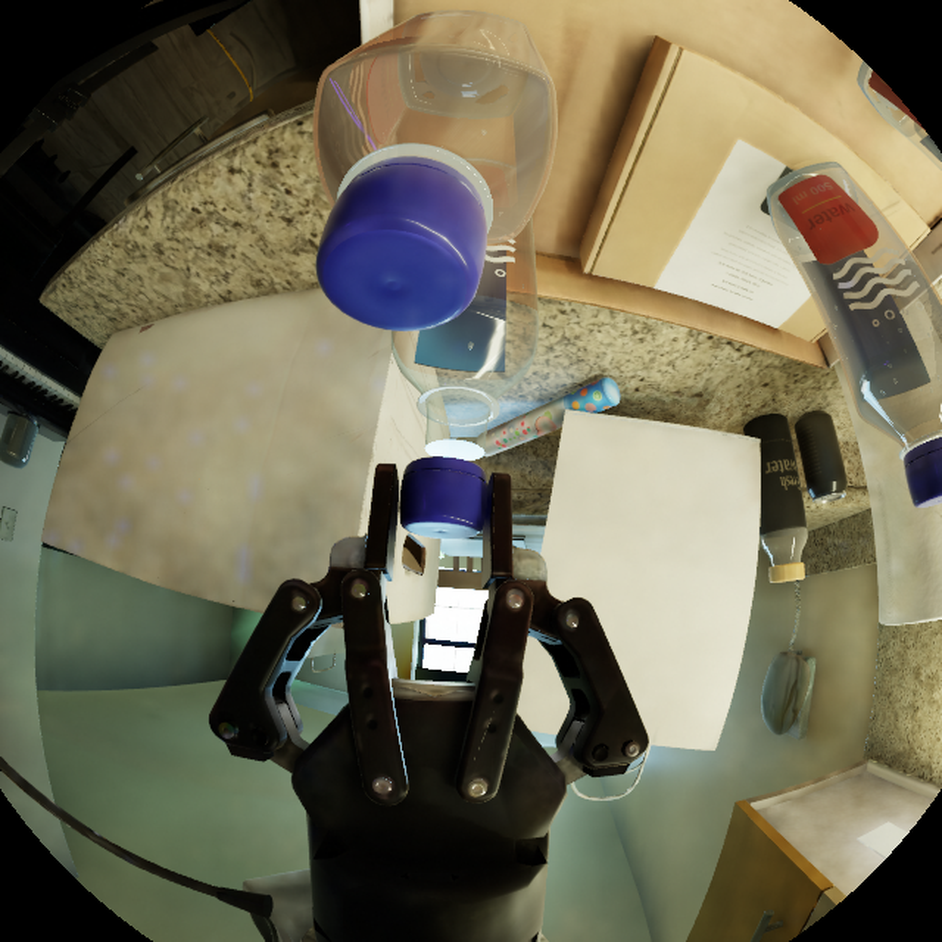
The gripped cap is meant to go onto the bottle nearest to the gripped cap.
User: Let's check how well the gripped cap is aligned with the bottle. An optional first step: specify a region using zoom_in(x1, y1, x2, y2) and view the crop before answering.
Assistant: zoom_in(360, 380, 530, 550)
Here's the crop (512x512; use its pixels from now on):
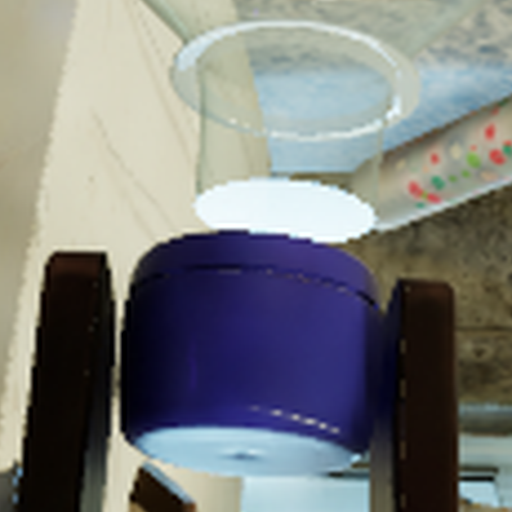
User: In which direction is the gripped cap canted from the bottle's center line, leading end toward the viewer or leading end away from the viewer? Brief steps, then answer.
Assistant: If it were straight, the gripped cap would be seen about 72° from end-on
It's seen about 68° from end-on
Its back end leans 72 - 68 = 4° toward the viewer, so its leading end points away from the viewer
Answer: Away
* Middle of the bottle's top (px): [284, 215]
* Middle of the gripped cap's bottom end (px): [256, 277]
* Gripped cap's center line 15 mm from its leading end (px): [247, 395]
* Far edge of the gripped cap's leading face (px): [254, 319]
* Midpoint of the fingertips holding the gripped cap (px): [255, 292]
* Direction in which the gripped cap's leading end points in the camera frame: [0.05, -0.93, 0.37]
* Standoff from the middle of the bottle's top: 9.7 mm
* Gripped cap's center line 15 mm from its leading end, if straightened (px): [247, 397]
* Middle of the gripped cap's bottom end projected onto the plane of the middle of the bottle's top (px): [263, 204]
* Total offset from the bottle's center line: 4.3 mm
